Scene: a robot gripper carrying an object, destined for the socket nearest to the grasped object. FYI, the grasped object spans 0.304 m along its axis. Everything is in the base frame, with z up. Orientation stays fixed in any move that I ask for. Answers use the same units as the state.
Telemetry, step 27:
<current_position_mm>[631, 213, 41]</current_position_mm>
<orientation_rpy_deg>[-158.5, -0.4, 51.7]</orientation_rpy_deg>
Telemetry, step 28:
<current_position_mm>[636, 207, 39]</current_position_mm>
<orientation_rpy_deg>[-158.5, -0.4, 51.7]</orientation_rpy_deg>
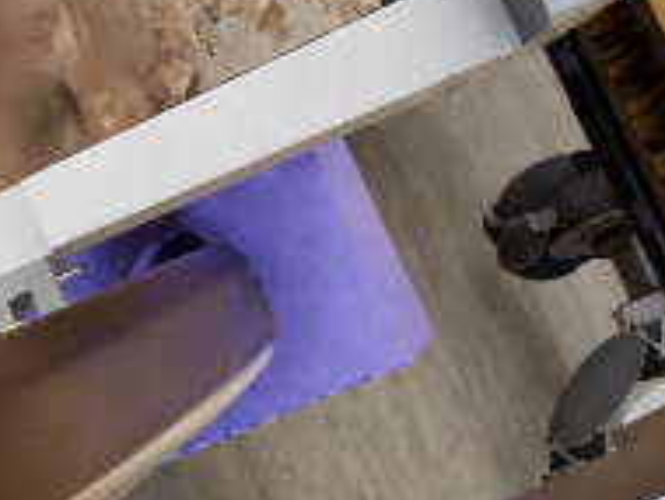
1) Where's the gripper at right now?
[636, 207, 39]
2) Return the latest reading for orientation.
[-158.5, -0.4, 51.7]
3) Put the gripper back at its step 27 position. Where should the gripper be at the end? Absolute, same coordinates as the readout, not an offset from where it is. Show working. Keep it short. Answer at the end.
Now at [636, 207, 39]
Move by [-5, 6, 2]
x: 636 - 5 = 631
y: 207 + 6 = 213
z: 39 + 2 = 41
Answer: [631, 213, 41]
